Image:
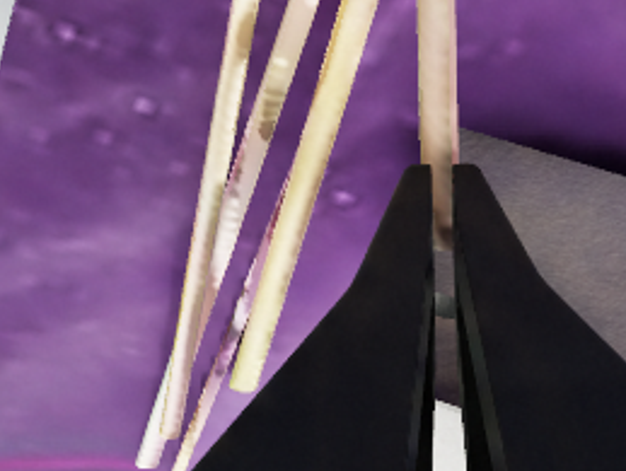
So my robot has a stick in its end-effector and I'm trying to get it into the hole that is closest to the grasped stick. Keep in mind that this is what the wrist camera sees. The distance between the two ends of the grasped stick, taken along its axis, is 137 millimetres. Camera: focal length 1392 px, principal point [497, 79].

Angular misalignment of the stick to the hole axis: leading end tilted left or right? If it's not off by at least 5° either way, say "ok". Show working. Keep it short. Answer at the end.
Leading end at [441, 243]
30 mm back along its center line: [437, 56]
If it were straight, that would be at [484, 68]
The difference has a component of 49.3 px left
At about 8.33 px/mm, that's 49.3 / 8.33 = 5.9 mm
Its rear end leans asin(5.9 / 30) = 11° that way, so its leading end points right
Final answer: Right

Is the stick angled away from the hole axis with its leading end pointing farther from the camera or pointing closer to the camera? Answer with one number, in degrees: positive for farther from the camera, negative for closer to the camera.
-2

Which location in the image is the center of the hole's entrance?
[442, 305]

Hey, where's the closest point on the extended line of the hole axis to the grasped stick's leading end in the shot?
[457, 247]

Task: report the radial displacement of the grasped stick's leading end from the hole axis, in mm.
2.2
